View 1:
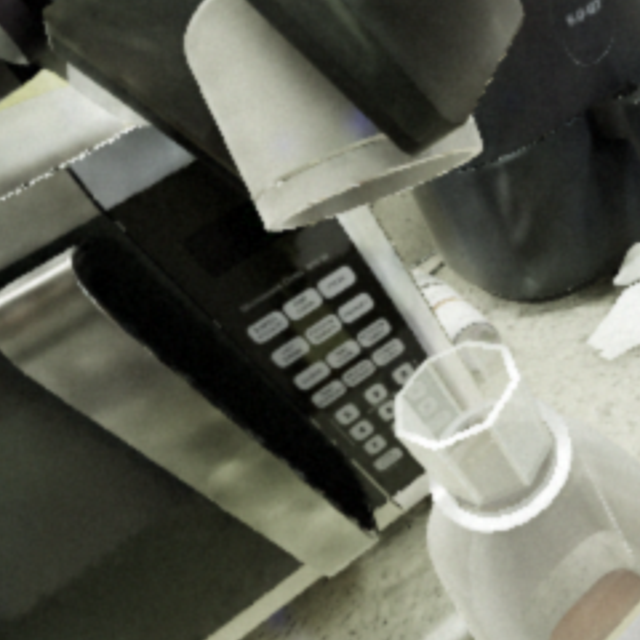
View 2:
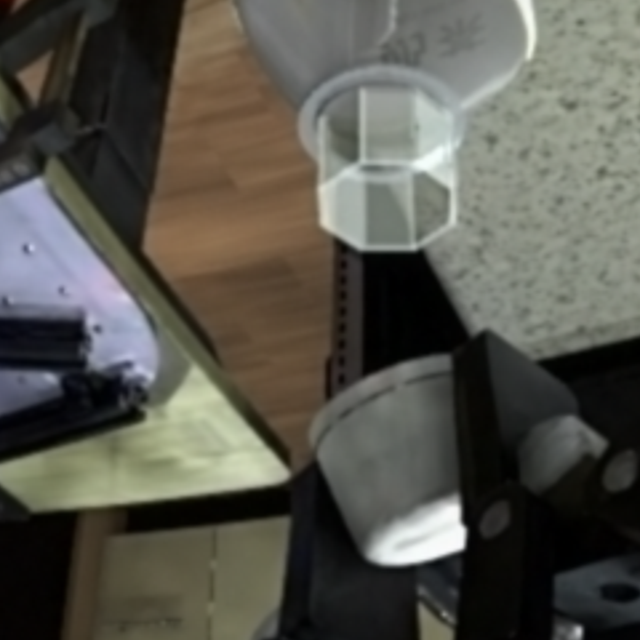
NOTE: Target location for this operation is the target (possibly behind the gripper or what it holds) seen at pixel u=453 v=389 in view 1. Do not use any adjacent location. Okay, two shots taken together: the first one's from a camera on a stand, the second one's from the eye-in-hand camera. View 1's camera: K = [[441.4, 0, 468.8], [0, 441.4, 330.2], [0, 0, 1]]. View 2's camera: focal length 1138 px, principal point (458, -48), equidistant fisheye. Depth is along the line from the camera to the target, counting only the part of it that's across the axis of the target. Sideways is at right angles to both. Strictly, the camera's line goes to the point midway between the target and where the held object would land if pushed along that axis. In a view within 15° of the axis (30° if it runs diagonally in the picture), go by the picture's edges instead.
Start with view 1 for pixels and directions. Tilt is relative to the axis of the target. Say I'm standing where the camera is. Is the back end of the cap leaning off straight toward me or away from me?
Away
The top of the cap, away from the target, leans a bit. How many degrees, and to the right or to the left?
7° to the right
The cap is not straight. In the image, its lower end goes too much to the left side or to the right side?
left
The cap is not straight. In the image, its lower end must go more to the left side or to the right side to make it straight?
right
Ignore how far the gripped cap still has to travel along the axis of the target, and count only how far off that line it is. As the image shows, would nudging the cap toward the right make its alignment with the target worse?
Yes
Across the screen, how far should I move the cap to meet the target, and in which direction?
6.4 mm to the left
